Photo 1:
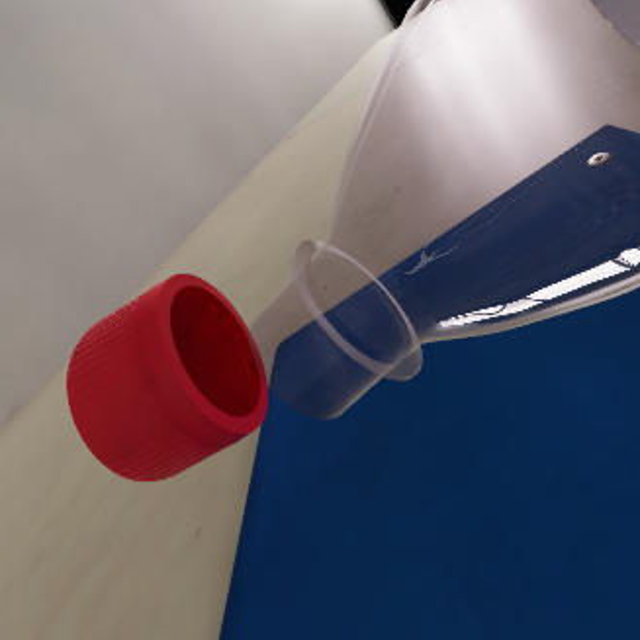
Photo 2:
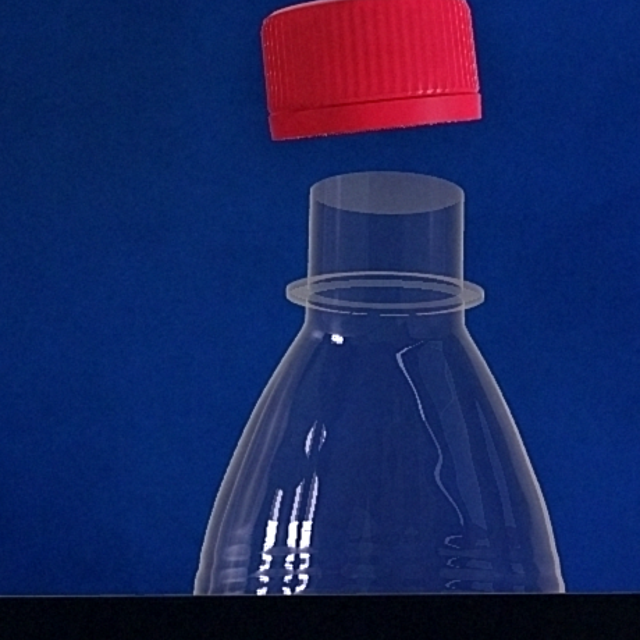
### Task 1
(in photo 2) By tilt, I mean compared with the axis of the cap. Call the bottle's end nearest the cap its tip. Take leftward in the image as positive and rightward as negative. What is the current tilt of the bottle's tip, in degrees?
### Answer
-7°
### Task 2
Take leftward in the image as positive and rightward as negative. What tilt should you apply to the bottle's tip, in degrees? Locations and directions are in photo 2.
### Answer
7°
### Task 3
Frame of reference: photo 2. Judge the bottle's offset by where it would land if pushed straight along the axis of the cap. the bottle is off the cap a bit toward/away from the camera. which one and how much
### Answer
away, 11.8 mm
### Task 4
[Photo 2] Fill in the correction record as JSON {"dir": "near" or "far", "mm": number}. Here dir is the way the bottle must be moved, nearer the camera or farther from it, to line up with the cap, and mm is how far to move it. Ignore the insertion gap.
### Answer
{"dir": "near", "mm": 11.8}
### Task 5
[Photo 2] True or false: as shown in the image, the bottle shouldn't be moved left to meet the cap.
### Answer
False
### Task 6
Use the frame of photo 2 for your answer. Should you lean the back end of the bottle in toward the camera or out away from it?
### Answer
away
